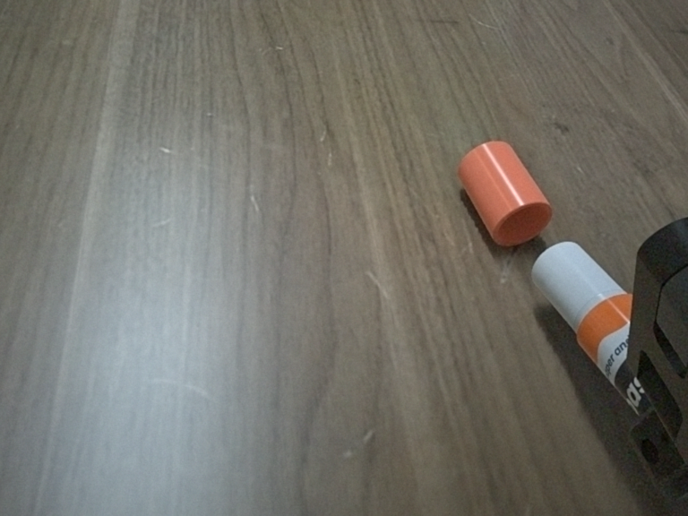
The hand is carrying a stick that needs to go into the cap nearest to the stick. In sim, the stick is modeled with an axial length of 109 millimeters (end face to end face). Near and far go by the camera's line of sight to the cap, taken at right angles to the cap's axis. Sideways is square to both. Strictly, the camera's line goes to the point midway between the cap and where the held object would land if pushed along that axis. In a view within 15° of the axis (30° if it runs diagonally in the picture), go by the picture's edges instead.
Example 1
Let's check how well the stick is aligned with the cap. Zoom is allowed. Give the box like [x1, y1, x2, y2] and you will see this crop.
[380, 100, 680, 400]
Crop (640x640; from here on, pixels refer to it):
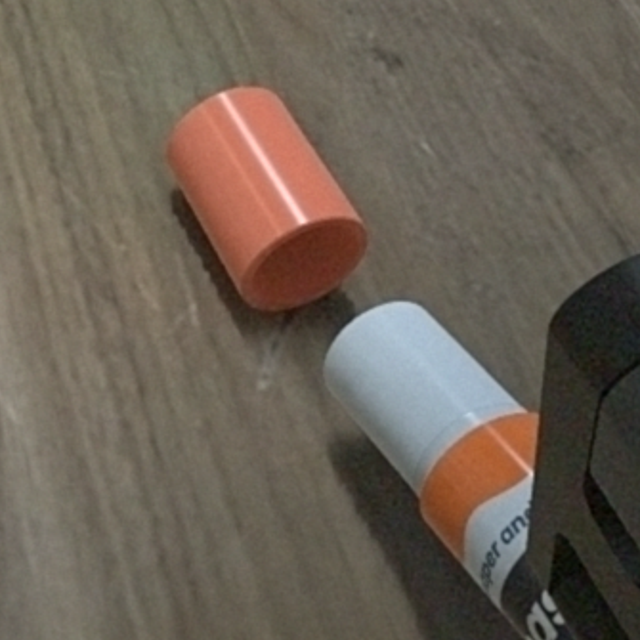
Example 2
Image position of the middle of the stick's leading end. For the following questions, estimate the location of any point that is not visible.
(377, 350)
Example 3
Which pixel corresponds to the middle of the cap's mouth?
(305, 266)
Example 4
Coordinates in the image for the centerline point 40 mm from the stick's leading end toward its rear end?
(521, 508)
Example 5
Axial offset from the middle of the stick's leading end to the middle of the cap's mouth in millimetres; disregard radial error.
23.5 mm
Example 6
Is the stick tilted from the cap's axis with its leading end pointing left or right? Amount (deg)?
Left, 8°
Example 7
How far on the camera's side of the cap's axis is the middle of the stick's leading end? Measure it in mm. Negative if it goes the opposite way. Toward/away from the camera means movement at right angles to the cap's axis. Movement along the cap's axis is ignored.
2.8
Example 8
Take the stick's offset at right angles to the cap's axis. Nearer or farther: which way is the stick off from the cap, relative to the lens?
Nearer
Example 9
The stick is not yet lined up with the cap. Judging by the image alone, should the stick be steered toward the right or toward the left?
Toward the left
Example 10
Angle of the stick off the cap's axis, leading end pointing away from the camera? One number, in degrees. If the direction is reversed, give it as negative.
12
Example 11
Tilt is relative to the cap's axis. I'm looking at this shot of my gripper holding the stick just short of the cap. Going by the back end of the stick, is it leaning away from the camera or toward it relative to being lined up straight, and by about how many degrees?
Toward the camera, 12°
